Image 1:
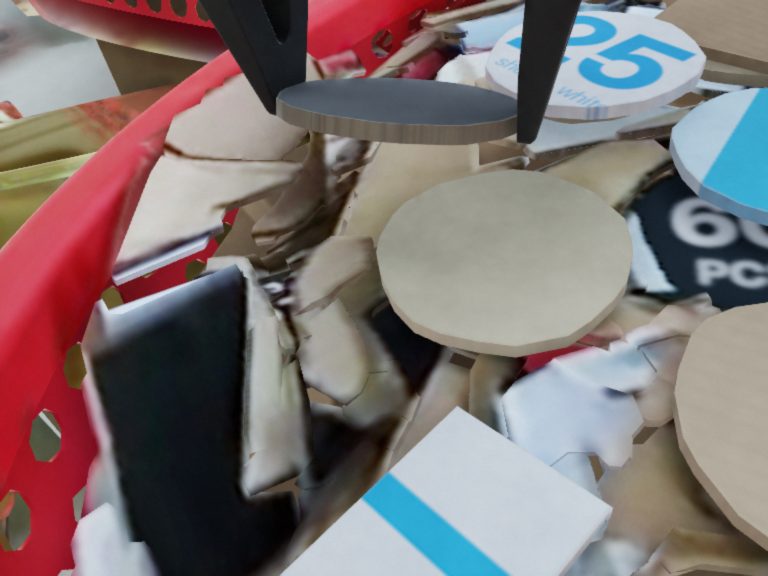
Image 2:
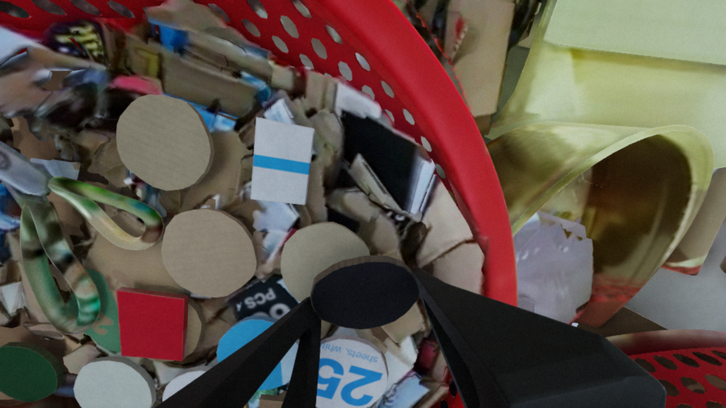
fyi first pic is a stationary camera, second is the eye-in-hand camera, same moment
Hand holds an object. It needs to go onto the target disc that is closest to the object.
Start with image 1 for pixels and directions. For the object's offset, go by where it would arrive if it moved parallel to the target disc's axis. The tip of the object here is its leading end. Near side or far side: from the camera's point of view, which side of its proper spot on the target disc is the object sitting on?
Far side
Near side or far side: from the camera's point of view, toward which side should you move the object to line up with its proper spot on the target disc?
Near side
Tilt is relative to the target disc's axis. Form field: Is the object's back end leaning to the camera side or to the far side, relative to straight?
The back end leans 19° to the far side.
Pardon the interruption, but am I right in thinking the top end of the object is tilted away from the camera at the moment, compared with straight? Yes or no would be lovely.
Yes
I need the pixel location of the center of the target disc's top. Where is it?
[502, 246]
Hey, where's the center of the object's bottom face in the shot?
[401, 114]
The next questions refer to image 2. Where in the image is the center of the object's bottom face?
[365, 292]
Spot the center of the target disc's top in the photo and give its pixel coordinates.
[325, 268]
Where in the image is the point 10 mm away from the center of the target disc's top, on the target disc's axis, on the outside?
[323, 276]
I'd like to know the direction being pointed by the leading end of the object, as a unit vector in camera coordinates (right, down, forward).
[-0.08, -0.51, 0.85]
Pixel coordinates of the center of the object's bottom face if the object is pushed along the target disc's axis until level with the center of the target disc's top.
[363, 266]
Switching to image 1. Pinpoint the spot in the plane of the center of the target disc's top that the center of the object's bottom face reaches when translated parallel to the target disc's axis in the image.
[414, 218]
